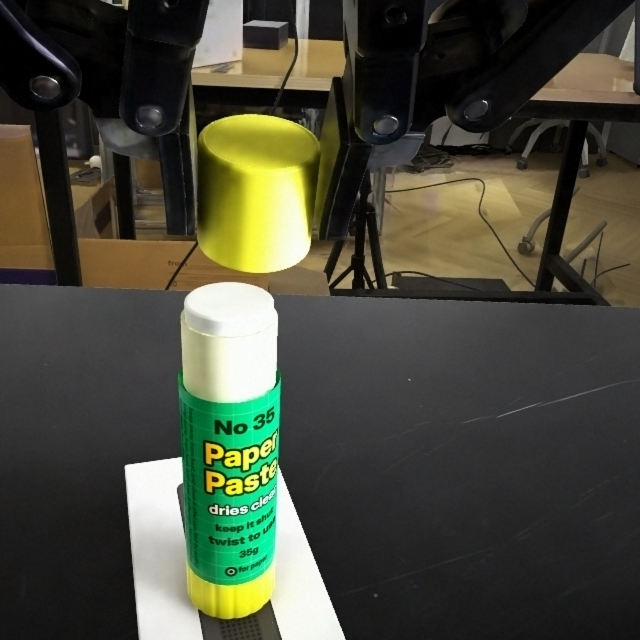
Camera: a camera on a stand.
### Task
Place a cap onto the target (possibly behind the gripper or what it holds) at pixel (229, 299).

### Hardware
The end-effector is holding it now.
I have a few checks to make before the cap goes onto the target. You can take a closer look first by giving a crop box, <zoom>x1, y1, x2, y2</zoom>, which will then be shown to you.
<zoom>150, 70, 440, 360</zoom>
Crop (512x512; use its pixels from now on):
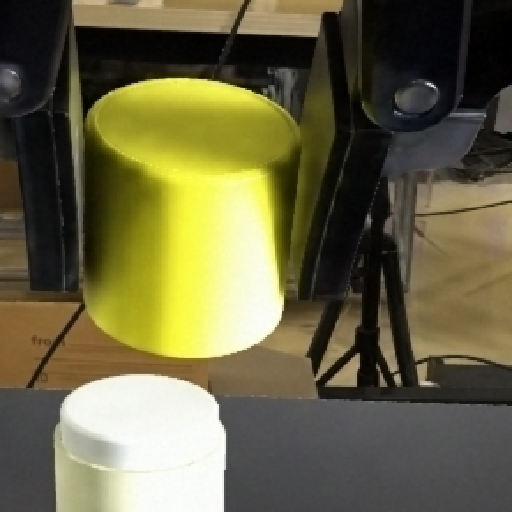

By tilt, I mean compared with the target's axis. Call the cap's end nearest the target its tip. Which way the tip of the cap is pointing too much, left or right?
It points too much to the left.

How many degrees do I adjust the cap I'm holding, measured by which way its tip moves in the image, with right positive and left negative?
2.1°

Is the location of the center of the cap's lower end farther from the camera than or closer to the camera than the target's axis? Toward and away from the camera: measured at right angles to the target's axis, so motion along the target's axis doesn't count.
Farther

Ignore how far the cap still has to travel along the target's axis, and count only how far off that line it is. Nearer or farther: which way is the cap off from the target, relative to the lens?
Farther

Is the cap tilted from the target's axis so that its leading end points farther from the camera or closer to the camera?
Farther

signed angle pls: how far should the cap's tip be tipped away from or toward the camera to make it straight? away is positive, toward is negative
-14.4°
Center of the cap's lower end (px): [184, 298]
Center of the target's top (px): [140, 404]
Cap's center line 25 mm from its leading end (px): [193, 150]
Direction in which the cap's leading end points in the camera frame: [-0.11, 0.75, 0.65]
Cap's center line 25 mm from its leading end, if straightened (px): [185, 133]
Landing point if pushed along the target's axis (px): [183, 400]
